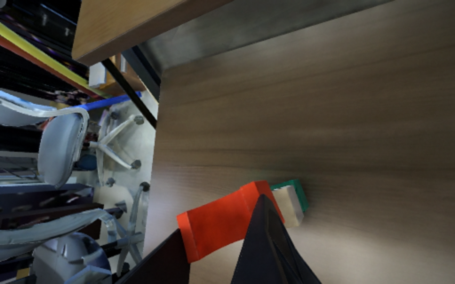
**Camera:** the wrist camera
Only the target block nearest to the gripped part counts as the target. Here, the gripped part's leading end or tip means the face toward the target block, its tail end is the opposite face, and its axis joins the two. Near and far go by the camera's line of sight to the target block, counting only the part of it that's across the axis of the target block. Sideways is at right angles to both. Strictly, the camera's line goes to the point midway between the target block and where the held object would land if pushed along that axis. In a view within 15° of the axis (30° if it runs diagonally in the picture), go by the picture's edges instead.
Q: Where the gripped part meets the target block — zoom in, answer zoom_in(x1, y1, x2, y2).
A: zoom_in(130, 114, 300, 284)
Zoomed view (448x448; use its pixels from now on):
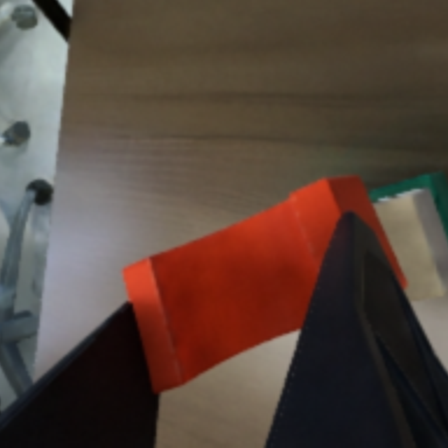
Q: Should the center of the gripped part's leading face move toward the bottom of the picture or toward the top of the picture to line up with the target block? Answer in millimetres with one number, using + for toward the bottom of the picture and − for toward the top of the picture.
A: 5
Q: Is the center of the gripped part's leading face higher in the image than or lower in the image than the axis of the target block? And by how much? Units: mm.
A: 5 mm higher
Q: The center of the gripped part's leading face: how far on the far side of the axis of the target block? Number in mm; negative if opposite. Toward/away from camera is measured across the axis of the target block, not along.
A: 2
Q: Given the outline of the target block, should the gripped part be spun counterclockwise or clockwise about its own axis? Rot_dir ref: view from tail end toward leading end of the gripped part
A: Clockwise
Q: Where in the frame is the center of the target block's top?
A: (333, 263)
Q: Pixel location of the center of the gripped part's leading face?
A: (284, 265)
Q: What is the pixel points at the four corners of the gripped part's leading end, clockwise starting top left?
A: (184, 249), (358, 172), (409, 286), (214, 352)
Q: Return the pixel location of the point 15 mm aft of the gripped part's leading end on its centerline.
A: (260, 276)
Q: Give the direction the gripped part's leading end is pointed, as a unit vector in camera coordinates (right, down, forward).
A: [0.44, 0.17, 0.88]
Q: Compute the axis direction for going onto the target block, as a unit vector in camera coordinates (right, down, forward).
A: [0.50, 0.14, 0.85]
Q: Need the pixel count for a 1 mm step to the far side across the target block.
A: 2.9
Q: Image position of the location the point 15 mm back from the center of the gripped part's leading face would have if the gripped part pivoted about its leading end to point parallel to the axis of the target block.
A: (256, 277)
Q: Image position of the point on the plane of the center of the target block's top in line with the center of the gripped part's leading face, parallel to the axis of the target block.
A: (320, 249)
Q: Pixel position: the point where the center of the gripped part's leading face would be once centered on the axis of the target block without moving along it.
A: (297, 282)
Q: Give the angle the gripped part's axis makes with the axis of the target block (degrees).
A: 4
